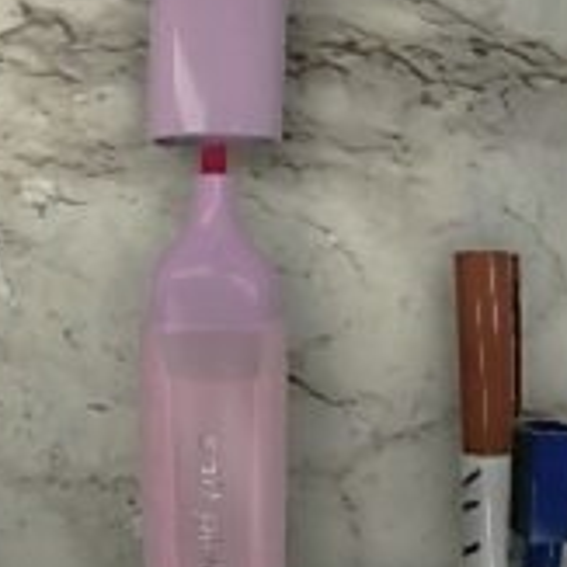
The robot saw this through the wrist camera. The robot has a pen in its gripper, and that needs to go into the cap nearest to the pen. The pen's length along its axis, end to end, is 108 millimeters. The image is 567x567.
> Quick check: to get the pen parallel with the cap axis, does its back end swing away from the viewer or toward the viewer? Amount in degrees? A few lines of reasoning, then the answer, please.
If it were straight, the pen would be seen about 81° from end-on
It's seen about 82° from end-on
Its back end leans 82 - 81 = 1° away from the viewer, so its leading end points toward the viewer
Answer: 1° toward

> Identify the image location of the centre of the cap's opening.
(214, 140)

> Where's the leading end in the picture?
(214, 143)

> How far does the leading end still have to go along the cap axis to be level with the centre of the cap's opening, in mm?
2.5 mm

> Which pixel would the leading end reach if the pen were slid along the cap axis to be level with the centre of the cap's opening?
(214, 128)
